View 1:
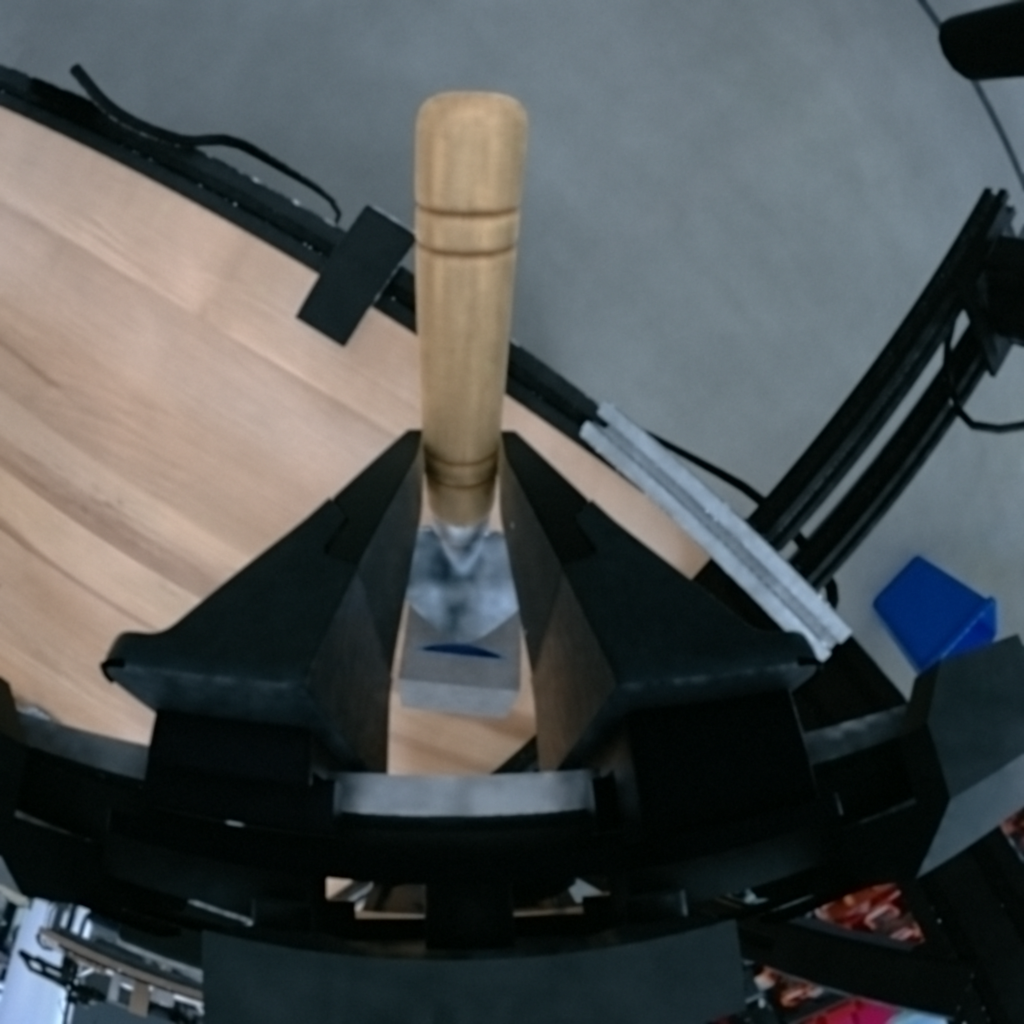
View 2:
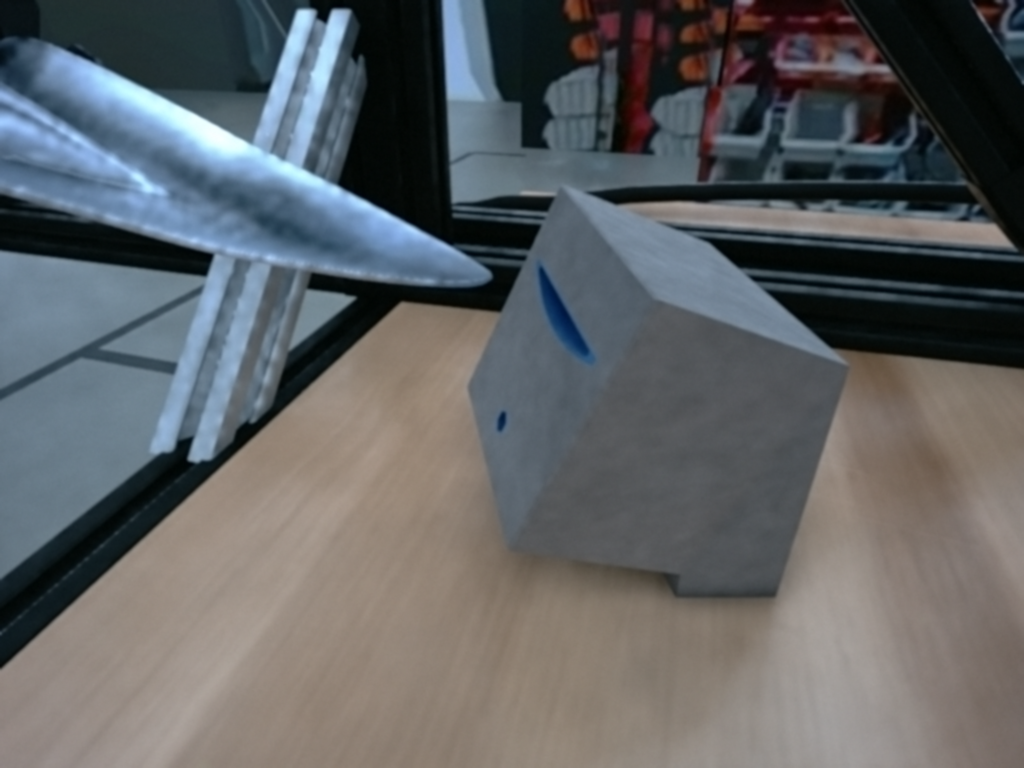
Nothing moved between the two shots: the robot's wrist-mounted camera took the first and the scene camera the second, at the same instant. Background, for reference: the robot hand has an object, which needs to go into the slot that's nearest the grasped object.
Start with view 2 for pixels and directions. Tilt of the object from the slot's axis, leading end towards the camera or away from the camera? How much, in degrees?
Away, 5 deg
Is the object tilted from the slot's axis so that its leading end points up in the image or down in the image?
Up
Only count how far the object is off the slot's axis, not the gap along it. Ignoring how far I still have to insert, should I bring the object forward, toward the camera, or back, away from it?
I should bring it back.
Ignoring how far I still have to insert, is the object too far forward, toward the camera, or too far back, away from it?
It's too far forward.
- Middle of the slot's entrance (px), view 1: [462, 649]
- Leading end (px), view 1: [463, 642]
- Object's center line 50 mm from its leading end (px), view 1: [462, 571]
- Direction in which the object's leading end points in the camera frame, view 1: [-0.08, 0.64, 0.76]
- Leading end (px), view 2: [491, 276]
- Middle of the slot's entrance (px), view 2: [557, 313]
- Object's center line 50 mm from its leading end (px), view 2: [146, 178]
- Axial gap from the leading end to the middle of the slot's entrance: 14.3 mm
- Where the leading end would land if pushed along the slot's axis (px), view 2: [565, 300]
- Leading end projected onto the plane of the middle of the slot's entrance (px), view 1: [460, 656]
